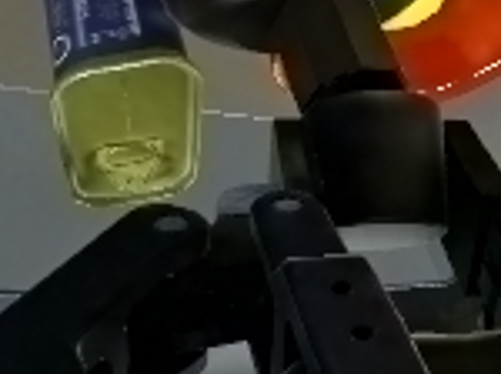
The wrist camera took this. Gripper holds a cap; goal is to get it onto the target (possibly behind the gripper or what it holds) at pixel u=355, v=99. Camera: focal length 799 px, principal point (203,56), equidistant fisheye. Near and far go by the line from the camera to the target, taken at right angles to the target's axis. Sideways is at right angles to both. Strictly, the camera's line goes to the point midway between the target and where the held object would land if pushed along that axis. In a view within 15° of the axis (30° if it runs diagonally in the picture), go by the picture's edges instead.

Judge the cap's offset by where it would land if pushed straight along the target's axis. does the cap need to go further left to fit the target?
yes
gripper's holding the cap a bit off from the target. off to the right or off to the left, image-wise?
to the right
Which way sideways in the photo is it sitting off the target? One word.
right
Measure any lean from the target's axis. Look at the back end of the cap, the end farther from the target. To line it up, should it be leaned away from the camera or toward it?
Toward it
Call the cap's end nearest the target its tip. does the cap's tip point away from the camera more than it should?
no
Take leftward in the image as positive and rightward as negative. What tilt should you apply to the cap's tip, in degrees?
18°
